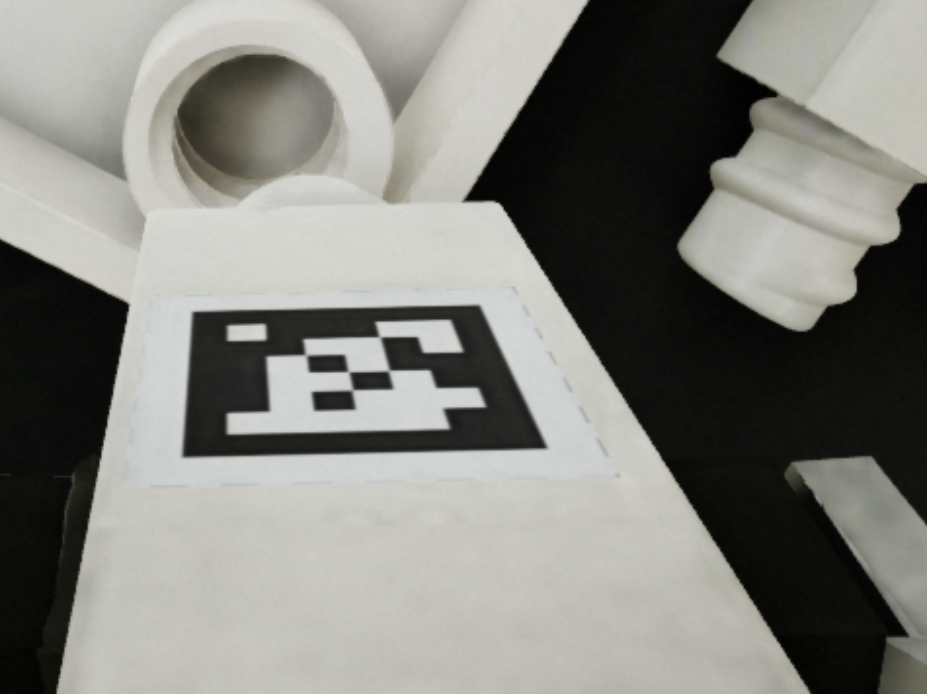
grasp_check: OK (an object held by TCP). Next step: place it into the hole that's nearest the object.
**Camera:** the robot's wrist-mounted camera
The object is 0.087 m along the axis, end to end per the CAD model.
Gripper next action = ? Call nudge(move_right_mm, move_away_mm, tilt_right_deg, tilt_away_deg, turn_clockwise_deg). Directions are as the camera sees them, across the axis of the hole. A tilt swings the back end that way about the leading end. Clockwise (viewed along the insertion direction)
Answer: nudge(-4.4, -8.5, 0, 0, 0)
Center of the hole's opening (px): (251, 142)
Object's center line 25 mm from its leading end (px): (324, 363)
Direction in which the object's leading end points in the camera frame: [-0.01, -0.25, 0.97]

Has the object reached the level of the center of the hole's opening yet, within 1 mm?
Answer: No
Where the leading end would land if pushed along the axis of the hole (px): (297, 204)
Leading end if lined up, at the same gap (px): (256, 191)
